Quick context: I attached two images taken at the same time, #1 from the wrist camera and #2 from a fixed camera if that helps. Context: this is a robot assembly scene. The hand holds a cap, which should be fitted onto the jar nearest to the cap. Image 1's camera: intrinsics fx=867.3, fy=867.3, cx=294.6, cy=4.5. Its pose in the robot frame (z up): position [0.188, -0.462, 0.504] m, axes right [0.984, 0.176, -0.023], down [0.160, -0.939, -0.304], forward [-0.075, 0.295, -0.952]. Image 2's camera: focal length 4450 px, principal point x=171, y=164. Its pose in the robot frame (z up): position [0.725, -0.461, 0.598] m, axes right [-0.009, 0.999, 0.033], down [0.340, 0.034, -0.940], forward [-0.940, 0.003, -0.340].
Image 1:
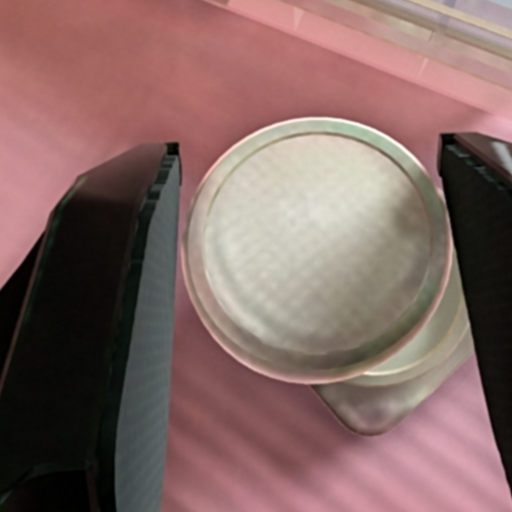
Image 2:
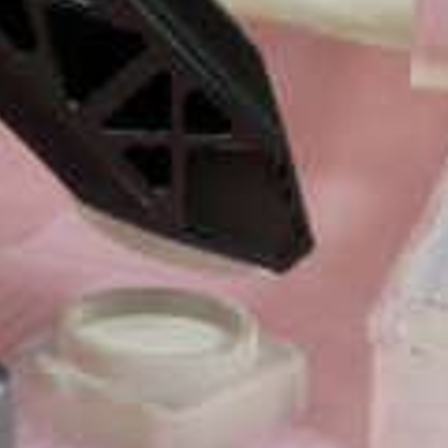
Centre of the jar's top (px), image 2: x=159, y=321
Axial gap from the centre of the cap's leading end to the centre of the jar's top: 0.010 m
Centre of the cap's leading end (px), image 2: x=180, y=222

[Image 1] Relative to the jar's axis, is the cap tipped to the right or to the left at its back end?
Right

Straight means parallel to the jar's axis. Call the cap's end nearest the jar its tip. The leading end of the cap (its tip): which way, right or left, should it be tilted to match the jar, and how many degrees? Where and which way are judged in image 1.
Right, 4°
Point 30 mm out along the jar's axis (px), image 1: x=397, y=283

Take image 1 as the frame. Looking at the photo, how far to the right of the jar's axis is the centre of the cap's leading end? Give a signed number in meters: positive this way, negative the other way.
-0.008

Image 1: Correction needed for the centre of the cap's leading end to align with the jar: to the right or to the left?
Right
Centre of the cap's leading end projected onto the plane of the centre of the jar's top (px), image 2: x=177, y=297
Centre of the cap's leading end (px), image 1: x=315, y=251
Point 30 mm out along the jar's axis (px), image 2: x=167, y=99
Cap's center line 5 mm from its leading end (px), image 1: x=318, y=239

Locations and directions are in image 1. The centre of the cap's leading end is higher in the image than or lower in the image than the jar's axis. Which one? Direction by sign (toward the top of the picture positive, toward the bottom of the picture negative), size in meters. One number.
+0.004

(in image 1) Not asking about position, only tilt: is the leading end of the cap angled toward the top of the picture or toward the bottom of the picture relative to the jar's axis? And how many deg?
13° down

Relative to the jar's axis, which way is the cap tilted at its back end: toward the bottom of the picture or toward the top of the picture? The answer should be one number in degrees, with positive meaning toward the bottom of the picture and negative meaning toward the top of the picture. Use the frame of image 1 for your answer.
-13
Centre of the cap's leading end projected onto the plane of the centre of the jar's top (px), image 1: x=315, y=253
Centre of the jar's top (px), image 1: x=376, y=282

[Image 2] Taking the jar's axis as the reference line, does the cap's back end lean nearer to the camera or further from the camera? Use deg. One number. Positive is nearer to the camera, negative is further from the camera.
+1
